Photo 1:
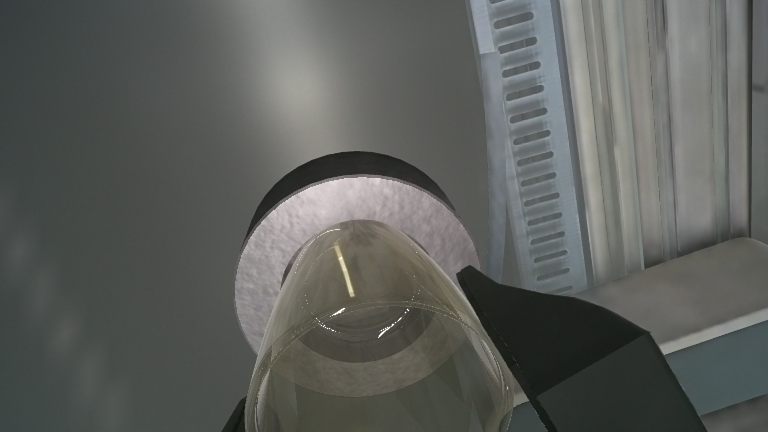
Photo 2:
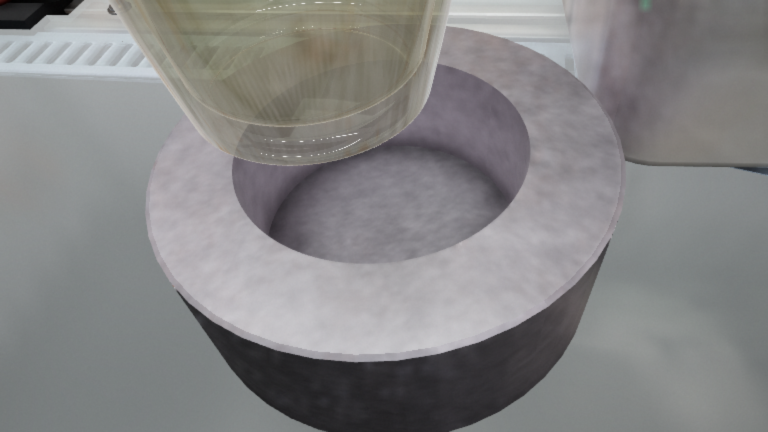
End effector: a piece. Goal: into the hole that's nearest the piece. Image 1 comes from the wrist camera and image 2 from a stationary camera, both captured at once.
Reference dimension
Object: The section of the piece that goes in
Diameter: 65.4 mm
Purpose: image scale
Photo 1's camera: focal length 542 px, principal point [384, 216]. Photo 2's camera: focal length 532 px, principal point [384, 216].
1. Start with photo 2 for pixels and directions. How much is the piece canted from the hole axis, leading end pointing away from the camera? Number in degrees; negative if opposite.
-1

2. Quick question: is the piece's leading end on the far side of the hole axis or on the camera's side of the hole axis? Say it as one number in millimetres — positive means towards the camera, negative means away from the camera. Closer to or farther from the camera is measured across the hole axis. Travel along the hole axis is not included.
-7.2

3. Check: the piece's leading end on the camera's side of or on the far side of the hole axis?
Far side

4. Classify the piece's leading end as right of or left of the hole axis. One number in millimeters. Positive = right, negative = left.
-12.9

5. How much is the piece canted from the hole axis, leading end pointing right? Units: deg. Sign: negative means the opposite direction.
-2

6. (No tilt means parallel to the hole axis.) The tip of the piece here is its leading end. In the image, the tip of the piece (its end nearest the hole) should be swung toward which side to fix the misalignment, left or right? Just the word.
right
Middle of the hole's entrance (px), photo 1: [360, 295]
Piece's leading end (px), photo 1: [359, 280]
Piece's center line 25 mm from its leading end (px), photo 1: [364, 312]
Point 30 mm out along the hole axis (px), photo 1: [365, 332]
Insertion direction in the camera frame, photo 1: [-0.10, -0.35, 0.93]
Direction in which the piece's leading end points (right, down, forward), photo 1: [-0.12, -0.36, 0.92]
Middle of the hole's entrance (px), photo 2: [378, 143]
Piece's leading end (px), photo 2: [311, 86]
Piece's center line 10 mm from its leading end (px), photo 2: [304, 47]
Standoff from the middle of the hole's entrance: 13.8 mm
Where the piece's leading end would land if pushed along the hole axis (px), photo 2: [322, 133]
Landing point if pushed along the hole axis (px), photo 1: [357, 265]
